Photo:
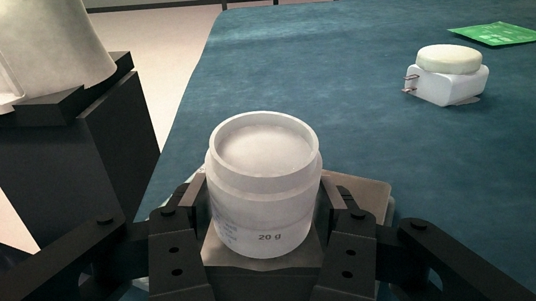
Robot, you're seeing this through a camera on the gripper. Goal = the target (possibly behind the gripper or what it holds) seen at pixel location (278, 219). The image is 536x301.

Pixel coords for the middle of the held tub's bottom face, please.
(262, 218)
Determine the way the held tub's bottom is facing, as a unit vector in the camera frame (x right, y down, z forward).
[-0.03, 0.78, 0.63]
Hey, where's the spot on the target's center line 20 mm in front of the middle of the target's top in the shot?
(276, 189)
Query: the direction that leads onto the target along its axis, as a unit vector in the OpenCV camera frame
[0.06, 0.84, 0.54]
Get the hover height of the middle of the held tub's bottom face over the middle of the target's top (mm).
6.4
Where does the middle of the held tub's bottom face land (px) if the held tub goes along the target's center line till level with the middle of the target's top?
(263, 227)
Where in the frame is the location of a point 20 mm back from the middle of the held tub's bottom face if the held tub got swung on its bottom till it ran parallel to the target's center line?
(259, 187)
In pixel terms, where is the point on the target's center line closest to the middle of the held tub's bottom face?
(278, 210)
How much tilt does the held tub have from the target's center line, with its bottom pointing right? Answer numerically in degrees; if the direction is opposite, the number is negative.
-4.6
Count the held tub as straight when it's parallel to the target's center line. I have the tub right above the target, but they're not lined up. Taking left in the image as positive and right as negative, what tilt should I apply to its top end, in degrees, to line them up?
4.6°
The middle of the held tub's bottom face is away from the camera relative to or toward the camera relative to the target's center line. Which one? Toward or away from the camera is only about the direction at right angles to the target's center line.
Toward
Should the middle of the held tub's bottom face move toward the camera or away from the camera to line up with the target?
Away
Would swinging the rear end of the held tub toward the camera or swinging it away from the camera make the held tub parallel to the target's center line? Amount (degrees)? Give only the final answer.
6.1 degrees away
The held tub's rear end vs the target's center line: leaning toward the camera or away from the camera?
Toward
